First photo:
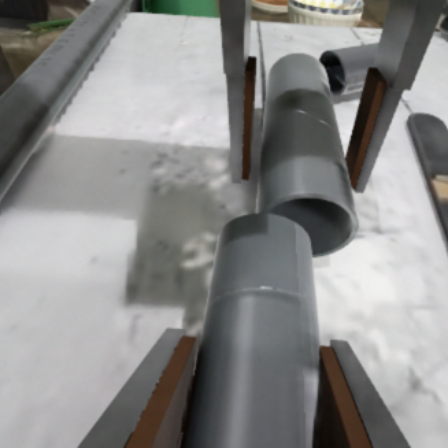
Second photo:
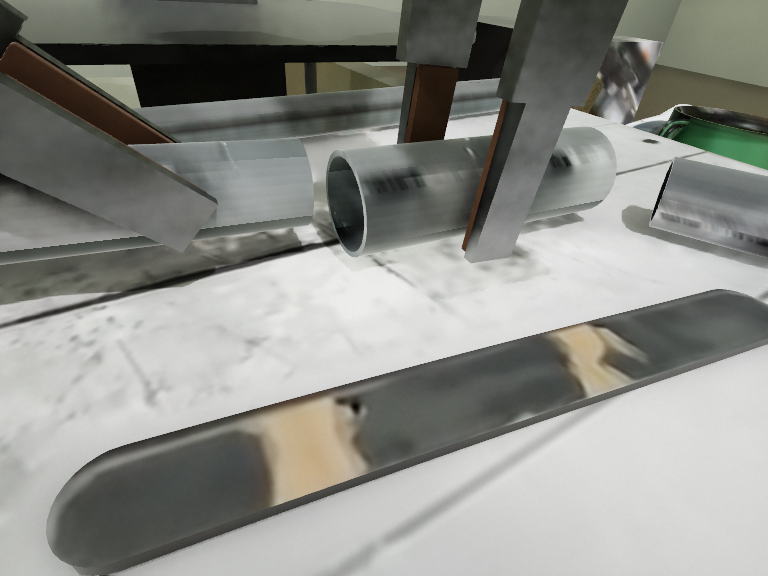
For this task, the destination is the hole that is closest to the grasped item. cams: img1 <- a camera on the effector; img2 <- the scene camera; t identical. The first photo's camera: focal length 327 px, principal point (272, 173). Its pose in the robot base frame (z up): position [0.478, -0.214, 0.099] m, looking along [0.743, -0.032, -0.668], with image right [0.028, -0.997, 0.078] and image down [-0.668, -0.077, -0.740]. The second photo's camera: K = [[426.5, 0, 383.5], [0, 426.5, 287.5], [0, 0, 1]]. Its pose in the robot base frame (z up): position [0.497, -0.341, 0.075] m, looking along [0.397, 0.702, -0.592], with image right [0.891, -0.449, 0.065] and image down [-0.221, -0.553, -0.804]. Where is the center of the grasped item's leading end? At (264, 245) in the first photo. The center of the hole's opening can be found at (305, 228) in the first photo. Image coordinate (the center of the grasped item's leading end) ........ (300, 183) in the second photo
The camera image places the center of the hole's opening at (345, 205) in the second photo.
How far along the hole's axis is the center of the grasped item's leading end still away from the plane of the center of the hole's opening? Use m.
0.0099 m

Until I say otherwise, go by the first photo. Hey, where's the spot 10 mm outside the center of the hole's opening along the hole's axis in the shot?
(307, 255)

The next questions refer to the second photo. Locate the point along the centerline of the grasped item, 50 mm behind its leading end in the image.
(119, 197)

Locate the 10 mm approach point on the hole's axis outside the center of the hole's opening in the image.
(315, 210)

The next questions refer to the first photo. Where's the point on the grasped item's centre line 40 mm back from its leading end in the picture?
(252, 410)

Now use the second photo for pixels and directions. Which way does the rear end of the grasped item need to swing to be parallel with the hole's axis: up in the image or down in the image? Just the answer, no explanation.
Down

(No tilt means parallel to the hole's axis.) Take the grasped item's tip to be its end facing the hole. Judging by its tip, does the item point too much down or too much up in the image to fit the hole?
down

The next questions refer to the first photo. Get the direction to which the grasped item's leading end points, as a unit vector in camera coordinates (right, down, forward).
[0.04, -0.64, 0.77]

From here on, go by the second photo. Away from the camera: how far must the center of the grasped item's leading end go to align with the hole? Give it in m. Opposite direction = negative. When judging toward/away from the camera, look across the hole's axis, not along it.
-0.0103

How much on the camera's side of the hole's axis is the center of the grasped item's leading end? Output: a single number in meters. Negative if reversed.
-0.0103

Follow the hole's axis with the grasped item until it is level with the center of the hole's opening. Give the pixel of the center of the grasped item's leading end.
(330, 178)

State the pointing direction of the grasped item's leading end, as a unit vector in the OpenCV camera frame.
[0.89, -0.18, 0.41]

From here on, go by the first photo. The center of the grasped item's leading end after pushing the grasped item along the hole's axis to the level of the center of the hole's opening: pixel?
(265, 218)
